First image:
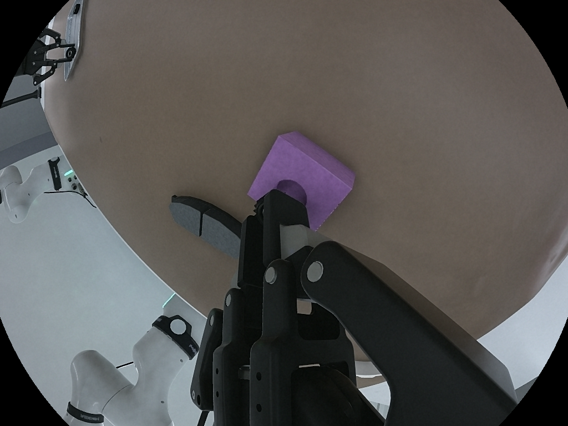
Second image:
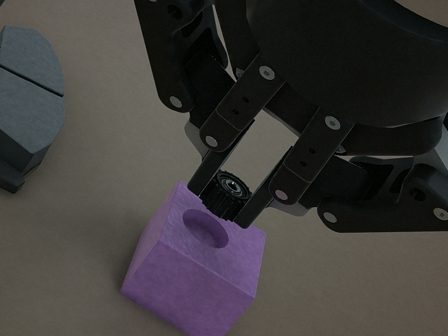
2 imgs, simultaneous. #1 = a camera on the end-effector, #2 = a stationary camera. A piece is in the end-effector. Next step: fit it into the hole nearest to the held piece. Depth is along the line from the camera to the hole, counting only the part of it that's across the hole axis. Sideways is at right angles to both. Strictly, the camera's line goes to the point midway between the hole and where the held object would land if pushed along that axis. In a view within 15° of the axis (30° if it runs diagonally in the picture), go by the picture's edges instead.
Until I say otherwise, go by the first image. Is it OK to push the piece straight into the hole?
No. Shift the piece 0.0016 m toward the camera. Then push it straight in.

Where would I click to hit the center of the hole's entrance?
(288, 197)

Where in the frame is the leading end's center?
(279, 207)

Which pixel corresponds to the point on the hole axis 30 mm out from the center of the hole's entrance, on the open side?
(266, 221)

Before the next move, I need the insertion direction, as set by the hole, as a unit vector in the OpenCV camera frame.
[0.37, -0.43, 0.82]

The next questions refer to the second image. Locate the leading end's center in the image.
(218, 205)

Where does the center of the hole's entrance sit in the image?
(205, 228)

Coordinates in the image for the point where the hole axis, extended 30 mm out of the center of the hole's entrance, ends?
(246, 175)

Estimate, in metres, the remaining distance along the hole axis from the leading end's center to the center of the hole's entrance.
0.0117 m

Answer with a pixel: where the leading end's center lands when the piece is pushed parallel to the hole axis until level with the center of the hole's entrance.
(202, 226)

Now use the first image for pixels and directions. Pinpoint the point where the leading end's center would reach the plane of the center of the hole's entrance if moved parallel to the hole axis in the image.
(287, 198)
